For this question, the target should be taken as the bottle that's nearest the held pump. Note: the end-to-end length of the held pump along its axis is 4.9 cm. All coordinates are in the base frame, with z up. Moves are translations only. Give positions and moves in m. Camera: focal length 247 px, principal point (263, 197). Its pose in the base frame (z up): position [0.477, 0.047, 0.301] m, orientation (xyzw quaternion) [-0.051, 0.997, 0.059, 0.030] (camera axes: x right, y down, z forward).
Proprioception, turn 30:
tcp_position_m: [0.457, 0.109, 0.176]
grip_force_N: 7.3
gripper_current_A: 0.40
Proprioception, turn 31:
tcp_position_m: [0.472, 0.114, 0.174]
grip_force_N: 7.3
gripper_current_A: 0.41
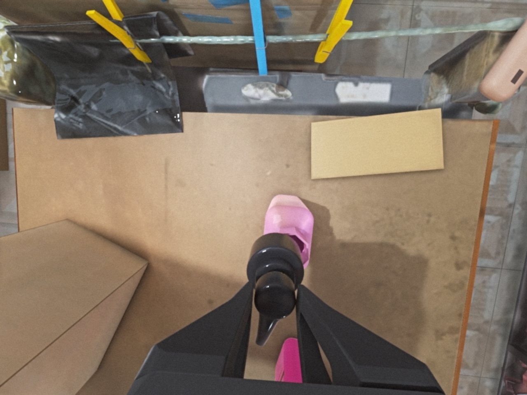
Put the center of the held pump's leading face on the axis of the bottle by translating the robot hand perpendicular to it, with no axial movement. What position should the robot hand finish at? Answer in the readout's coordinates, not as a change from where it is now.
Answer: [0.463, 0.111, 0.174]

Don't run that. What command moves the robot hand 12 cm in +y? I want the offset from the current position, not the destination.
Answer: [0.000, 0.120, 0.000]

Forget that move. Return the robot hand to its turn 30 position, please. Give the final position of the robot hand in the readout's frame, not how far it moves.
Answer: [0.457, 0.109, 0.176]
